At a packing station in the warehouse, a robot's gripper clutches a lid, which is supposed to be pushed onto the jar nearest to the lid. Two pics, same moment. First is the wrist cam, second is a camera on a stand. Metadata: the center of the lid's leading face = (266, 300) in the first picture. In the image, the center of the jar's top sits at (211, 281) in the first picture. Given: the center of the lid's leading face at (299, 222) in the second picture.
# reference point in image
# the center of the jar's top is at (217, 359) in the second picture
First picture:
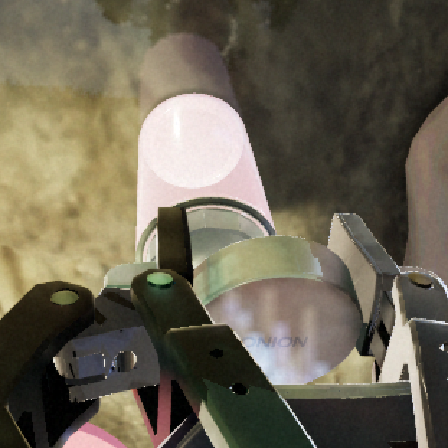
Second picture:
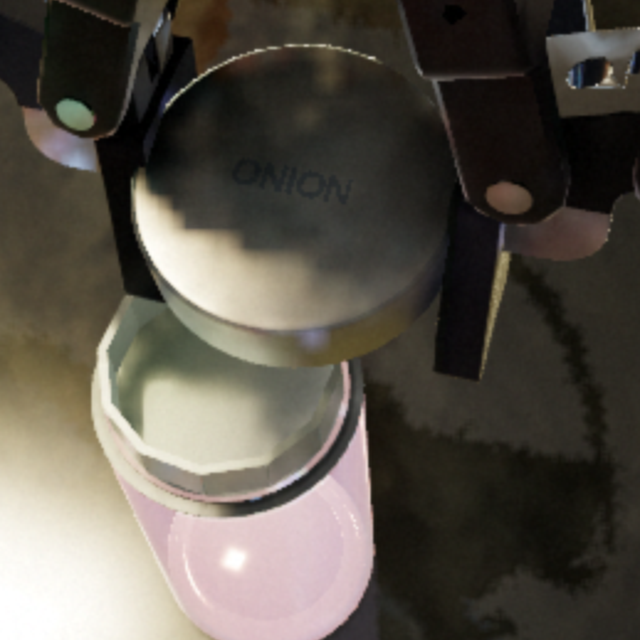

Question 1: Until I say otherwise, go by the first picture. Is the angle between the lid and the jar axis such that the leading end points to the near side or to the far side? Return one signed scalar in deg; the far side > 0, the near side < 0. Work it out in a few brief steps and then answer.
If it were straight, the lid would be seen about 42° from end-on
It's seen about 49° from end-on
Its tail end leans 49 - 42 = 7° to the far side, so its leading end points to the near side
Answer: -7
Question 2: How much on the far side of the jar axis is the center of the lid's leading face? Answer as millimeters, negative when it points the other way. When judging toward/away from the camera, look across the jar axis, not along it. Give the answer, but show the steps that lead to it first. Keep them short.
The first picture: leading end at (266, 300), jar at (211, 281)
The second picture: leading end at (299, 222), jar at (217, 359)
Let g be the gap along the axis, d the offset away from the first picture's camera, and s the offset to the right in the first picture
s ≈ 13.5 mm
In the first picture it looks 6.5 mm out along the axis: 0.64 g + 0.77 d - 0.04 s = 6.5
In the second picture it looks 15.8 mm out along the axis: 0.46 g - 0.85 d - 0.25 s = 15.8
Solving: g = 23.1 mm, d = -10.1 mm
Answer: -10.1
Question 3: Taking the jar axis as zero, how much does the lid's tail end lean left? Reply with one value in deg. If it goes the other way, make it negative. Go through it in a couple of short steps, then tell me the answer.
Leading end at (266, 300)
10 mm back along its center line: (271, 332)
If it were straight, that would be at (272, 328)
The difference has a component of 0.8 px left
At about 4.24 px/mm, that's 0.8 / 4.24 = 0.2 mm
Its tail end leans asin(0.2 / 10) = 1° that way, so its leading end points right
Answer: +1
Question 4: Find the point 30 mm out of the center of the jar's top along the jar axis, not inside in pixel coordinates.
(220, 357)
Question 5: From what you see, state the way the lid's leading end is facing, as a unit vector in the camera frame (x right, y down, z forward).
[-0.02, -0.71, 0.70]
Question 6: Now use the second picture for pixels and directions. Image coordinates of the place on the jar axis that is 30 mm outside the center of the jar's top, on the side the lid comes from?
(192, 259)
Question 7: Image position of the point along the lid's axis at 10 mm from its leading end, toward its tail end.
(292, 190)
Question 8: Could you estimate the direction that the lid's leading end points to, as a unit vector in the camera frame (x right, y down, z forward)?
[0.22, 0.41, 0.88]
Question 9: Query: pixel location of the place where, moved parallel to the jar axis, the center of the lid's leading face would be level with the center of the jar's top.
(309, 302)
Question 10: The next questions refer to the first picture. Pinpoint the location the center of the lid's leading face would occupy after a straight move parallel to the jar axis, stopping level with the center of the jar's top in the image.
(253, 245)
